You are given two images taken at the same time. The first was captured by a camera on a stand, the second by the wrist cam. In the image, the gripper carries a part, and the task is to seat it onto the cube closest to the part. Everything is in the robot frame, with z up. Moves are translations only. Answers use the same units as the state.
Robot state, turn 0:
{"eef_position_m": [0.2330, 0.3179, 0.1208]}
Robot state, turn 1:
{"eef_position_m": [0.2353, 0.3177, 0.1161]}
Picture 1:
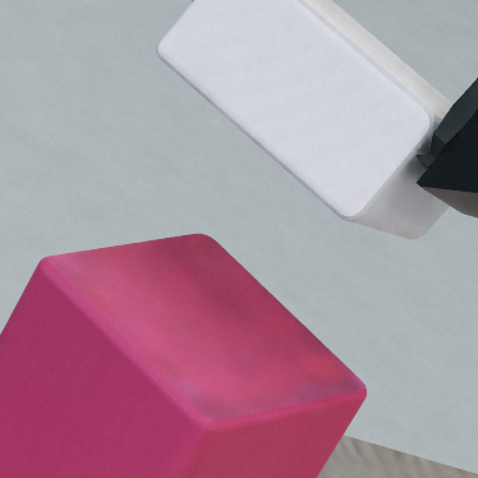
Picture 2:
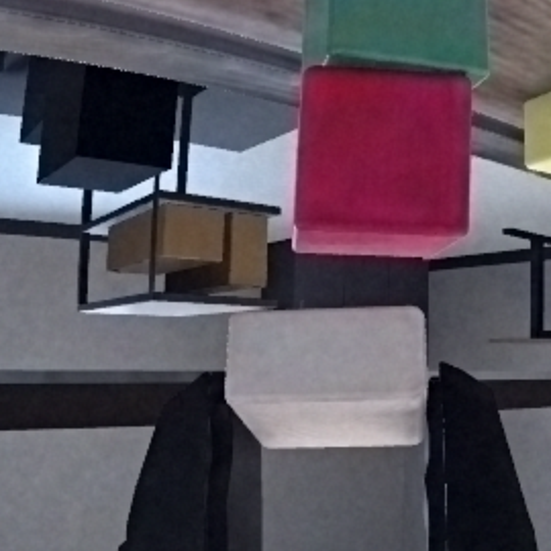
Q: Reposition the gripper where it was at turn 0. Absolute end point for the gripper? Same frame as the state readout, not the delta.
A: [0.2330, 0.3179, 0.1208]

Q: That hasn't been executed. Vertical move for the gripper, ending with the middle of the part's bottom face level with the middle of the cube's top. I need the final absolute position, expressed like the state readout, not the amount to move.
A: [0.2353, 0.3177, 0.0981]

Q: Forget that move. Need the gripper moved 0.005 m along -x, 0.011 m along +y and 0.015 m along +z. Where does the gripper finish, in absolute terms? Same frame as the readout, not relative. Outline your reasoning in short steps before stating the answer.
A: Now at [0.2353, 0.3177, 0.1161]
Move by [-0.0050, 0.0110, 0.0150]
x: 0.2353 - 0.0050 = 0.2303
y: 0.3177 + 0.0110 = 0.3287
z: 0.1161 + 0.0150 = 0.1311
Answer: [0.2303, 0.3287, 0.1311]
